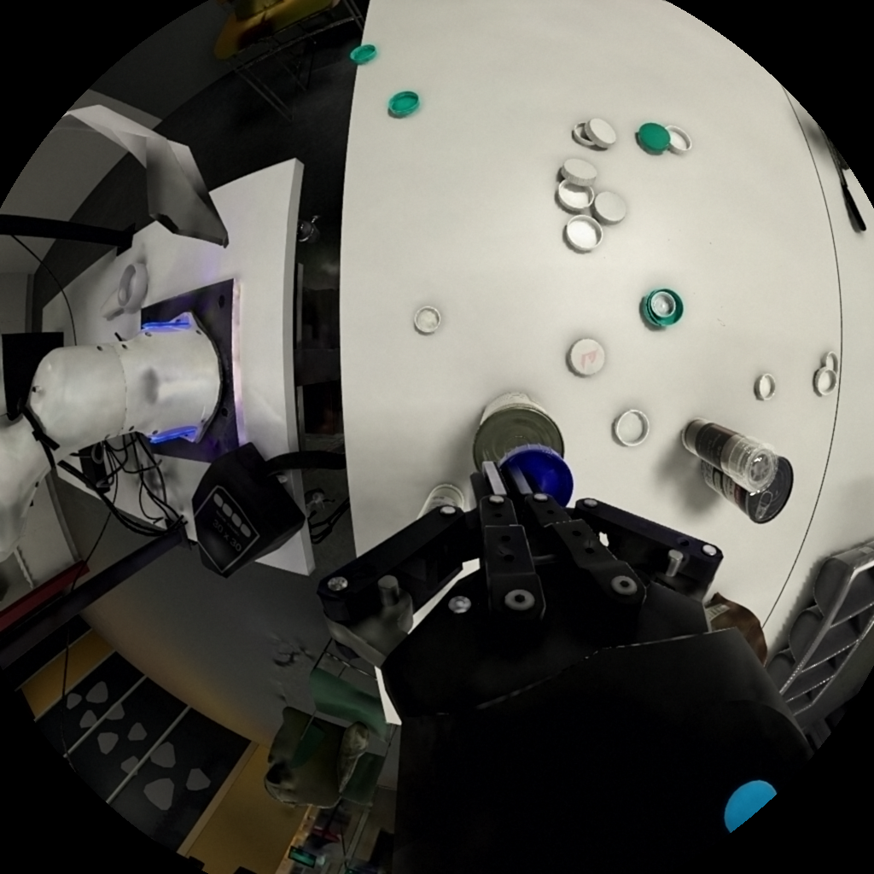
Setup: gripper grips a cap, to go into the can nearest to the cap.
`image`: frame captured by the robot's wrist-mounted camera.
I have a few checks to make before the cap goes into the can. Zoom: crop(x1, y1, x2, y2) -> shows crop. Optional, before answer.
crop(380, 310, 630, 560)
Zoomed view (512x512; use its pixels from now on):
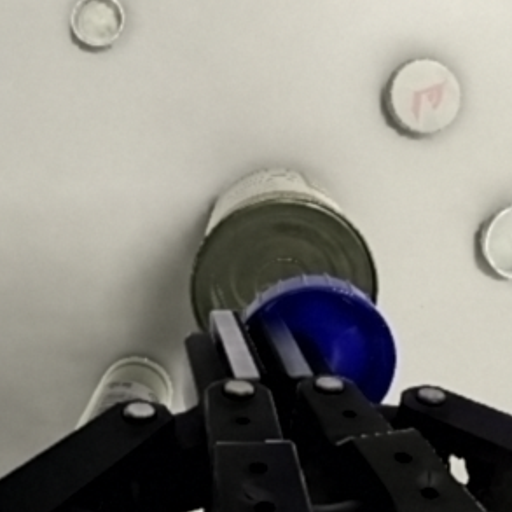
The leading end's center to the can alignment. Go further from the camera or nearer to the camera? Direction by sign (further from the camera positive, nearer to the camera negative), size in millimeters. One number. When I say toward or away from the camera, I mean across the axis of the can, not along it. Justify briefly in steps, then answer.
Leading end at [310, 346], can at [284, 291]
Gap along the axis ≈ 98.2 mm
Pushed straight in, it lands at [291, 255]
Its miss has a component of 34.3 px nearer to the camera
Scale that way ≈ 2.5 px/mm
Offset = 34.3 / 2.5 = 13.7 mm
So: 13.7
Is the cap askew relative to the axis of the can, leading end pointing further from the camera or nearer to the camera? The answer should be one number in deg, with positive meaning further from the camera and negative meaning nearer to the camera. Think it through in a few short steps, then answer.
If it were straight, the cap would be seen about 21° from end-on
It's seen about 24° from end-on
Its rear end leans 24 - 21 = 3° further from the camera, so its leading end points nearer to the camera
So: -3
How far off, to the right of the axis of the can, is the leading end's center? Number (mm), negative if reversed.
4.9
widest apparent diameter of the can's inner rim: 184 px
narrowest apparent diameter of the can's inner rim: 177 px
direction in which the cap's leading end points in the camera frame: [0.18, -0.29, 0.94]
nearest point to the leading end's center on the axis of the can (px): [298, 398]
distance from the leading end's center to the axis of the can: 14.6 mm
